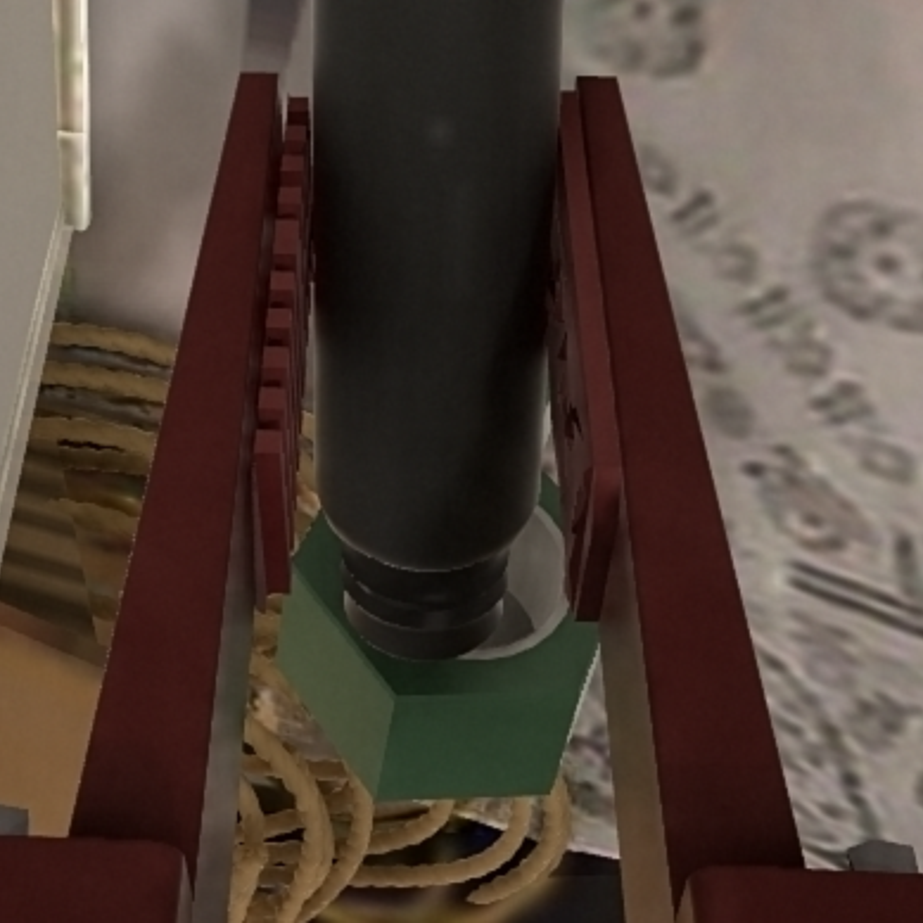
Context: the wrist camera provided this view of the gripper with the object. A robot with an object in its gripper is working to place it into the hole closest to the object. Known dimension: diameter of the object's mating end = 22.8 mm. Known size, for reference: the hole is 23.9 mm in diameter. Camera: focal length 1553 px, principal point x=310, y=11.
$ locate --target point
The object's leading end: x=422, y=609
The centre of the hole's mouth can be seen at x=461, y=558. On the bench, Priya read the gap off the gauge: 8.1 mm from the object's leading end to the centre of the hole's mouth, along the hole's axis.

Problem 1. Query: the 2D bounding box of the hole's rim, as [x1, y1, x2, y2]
[359, 477, 562, 649]

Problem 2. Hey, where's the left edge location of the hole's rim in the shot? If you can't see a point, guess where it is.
x=360, y=531

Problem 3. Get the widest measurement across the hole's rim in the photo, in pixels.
210

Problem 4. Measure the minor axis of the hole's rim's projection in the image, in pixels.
166

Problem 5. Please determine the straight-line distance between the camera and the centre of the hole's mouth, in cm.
19.3 cm

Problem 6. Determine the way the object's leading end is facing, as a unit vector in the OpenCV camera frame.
[0.01, 0.94, 0.33]

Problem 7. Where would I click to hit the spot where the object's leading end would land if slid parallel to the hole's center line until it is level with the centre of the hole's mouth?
x=413, y=655

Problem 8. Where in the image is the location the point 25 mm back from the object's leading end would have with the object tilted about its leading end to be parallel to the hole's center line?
x=455, y=447

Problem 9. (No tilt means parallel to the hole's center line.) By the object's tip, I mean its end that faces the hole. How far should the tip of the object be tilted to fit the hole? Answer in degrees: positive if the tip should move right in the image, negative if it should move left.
-8.7°

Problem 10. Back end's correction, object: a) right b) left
a

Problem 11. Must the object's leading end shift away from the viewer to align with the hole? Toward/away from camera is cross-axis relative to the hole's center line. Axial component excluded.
Yes

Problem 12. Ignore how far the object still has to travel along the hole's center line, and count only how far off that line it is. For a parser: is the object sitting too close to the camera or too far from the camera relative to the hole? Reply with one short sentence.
It is too close to the camera.

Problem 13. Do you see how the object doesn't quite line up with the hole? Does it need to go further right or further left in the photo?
It needs to go further right.

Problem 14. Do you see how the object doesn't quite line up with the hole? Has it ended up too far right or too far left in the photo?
It's ended up too far left.

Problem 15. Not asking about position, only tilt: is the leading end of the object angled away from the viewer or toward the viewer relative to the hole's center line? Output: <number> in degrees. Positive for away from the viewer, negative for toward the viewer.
-12.0

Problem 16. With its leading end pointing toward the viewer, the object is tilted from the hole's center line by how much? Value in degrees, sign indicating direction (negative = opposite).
12.0

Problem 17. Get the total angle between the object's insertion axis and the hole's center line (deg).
14.8
